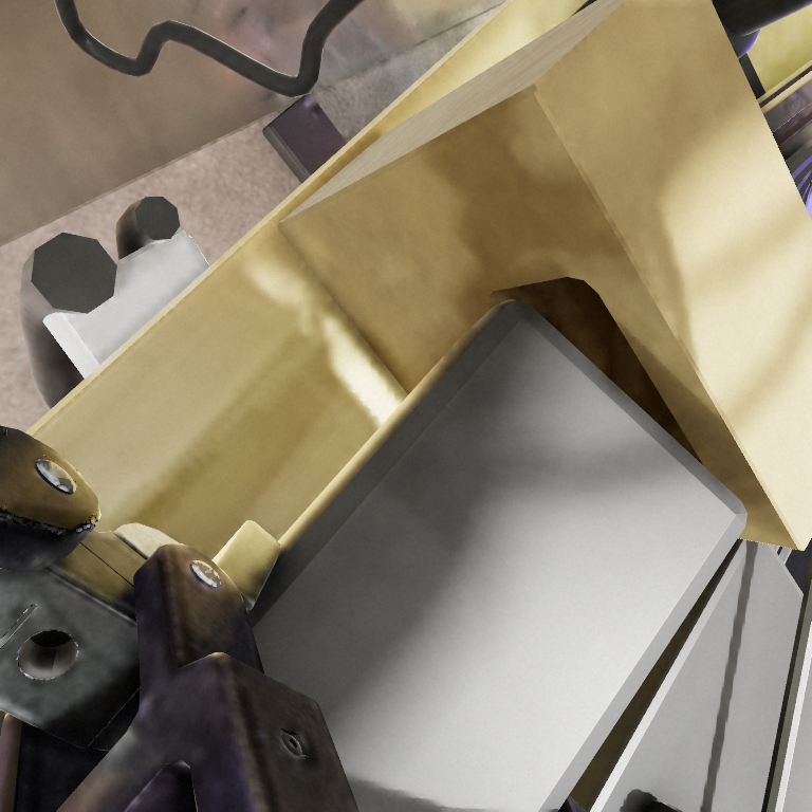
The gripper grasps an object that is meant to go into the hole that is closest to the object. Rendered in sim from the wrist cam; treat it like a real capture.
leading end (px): (601,412)
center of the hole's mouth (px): (600,396)
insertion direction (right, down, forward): [0.63, -0.68, 0.37]
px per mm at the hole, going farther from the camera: 2.3
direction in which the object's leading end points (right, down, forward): [0.64, -0.72, 0.29]
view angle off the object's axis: 64°
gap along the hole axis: 10.7 mm
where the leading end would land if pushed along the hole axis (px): (628,378)
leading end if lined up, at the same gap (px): (575,428)
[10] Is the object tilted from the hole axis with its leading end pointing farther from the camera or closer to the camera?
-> closer
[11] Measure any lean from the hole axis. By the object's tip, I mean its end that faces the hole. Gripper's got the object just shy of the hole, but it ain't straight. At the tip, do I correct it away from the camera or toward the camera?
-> Away
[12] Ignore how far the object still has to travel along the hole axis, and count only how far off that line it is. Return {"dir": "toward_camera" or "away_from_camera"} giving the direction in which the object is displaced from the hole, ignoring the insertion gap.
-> {"dir": "toward_camera"}
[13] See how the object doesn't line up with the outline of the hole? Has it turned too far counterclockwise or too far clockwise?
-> counterclockwise
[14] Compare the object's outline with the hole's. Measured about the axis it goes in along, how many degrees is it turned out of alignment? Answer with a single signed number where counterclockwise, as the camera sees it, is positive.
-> +21 degrees
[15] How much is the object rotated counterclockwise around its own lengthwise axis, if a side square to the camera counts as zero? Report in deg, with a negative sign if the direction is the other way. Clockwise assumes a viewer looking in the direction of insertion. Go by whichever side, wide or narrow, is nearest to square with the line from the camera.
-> -15
